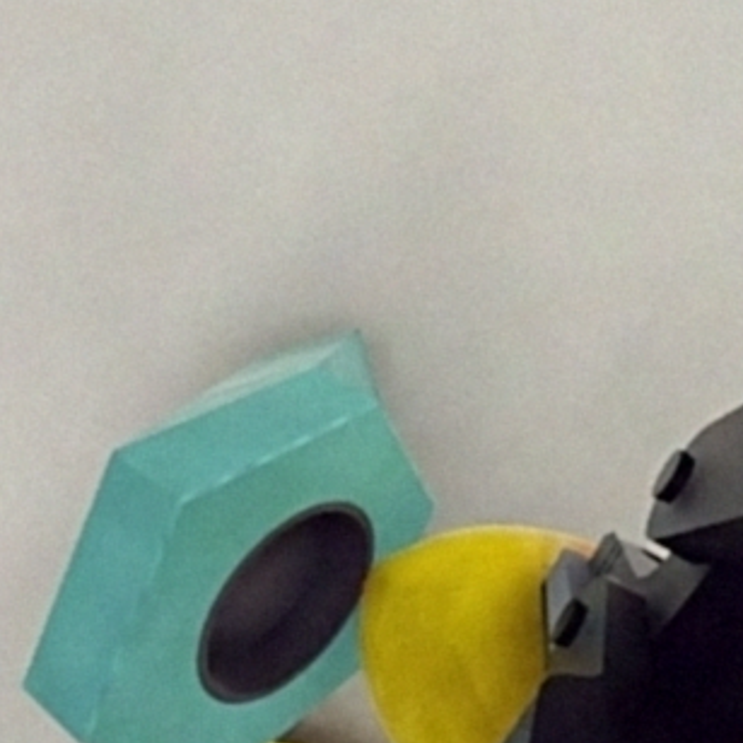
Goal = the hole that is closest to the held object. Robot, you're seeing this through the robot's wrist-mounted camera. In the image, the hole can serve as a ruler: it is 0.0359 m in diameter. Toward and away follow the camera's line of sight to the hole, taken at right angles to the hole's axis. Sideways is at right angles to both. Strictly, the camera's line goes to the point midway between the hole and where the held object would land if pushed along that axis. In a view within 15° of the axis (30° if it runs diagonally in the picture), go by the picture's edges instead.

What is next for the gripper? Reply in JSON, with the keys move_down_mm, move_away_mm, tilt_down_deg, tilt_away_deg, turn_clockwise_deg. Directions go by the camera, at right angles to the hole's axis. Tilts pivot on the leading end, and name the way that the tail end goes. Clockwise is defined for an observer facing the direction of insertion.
{"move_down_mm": 11.9, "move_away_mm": -7.3, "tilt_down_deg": 0, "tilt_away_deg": -6, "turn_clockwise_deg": 0}

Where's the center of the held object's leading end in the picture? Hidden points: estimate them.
x=372, y=571

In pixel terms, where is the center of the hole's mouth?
x=294, y=602

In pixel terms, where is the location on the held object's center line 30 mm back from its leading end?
x=506, y=661

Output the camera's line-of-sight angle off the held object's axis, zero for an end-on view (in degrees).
66.5 deg

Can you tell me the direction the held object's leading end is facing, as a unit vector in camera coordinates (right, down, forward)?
[-0.82, -0.46, 0.33]

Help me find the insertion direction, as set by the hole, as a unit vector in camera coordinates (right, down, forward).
[-0.81, -0.42, 0.41]

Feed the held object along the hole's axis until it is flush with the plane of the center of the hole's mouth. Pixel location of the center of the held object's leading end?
x=353, y=558
